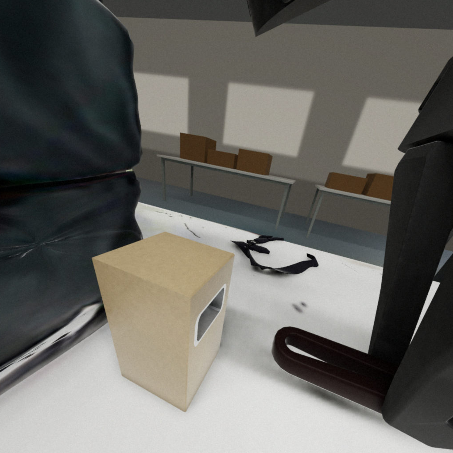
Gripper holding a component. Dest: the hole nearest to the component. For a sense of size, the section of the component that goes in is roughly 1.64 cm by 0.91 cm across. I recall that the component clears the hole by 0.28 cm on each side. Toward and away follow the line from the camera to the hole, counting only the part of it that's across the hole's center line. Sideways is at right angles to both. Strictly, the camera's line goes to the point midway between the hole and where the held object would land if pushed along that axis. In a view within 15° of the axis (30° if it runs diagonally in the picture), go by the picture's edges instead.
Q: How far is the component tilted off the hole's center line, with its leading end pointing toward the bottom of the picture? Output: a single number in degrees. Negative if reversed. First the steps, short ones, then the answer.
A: Leading end at (272, 340)
30 mm back along its center line: (352, 372)
If it were straight, that would be at (352, 374)
The difference has a component of 1.2 px toward the top of the picture
At about 3.04 px/mm, that's 1.2 / 3.04 = 0.4 mm
Its back end leans asin(0.4 / 30) = 1° that way, so its leading end points toward the bottom of the picture
So: +1
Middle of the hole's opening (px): (211, 312)
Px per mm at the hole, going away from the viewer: 0.7
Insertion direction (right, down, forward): [-0.93, -0.30, 0.22]
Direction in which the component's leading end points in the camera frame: [-0.93, -0.28, 0.22]
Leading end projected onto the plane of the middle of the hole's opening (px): (211, 315)
